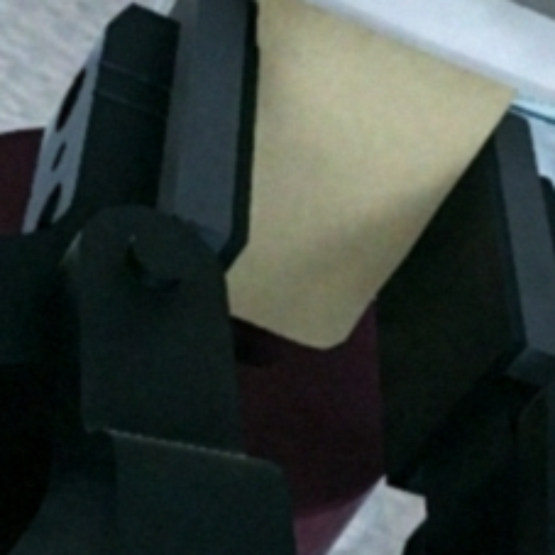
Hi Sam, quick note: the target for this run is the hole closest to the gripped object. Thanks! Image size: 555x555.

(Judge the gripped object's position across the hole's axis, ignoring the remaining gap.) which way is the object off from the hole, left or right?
right
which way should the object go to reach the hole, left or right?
left
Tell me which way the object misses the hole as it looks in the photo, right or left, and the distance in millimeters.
Right, 4 millimeters
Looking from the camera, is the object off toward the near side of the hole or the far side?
Near side
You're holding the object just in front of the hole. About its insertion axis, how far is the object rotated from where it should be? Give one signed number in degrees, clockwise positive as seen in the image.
+9°
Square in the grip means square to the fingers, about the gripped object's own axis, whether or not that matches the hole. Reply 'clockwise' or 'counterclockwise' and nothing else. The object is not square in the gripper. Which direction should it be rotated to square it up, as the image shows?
counterclockwise
